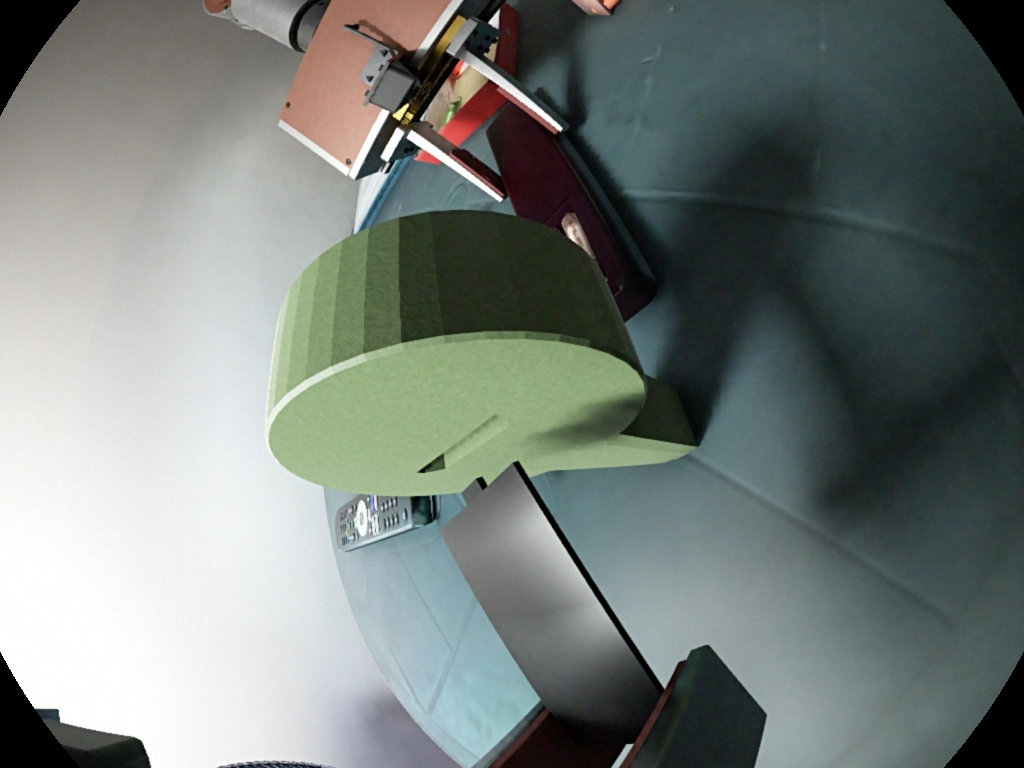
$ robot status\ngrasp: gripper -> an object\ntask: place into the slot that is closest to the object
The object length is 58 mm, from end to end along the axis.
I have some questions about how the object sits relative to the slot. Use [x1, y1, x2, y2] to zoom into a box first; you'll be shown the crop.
[220, 198, 790, 768]
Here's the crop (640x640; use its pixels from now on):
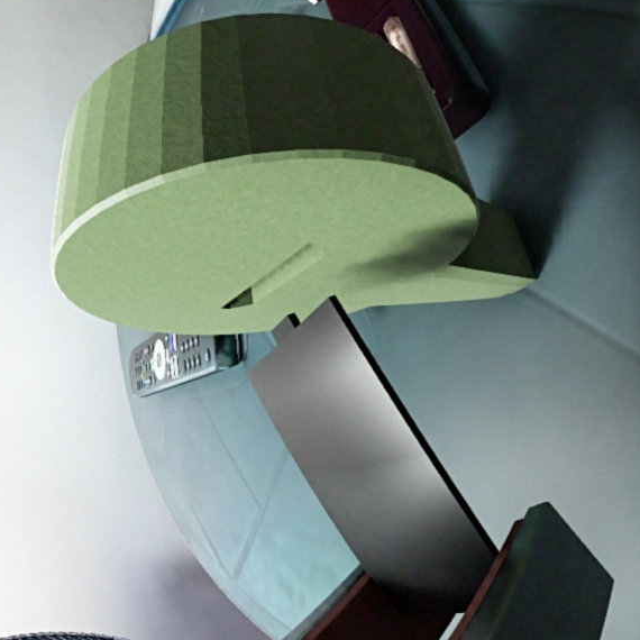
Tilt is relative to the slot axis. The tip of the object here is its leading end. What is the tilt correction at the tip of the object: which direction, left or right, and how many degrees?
Right, 19.0°
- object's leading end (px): (282, 322)
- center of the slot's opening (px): (271, 282)
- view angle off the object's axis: 76.6°
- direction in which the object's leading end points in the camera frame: [-0.50, -0.77, 0.39]
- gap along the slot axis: 7 mm
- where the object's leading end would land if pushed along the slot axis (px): (275, 280)
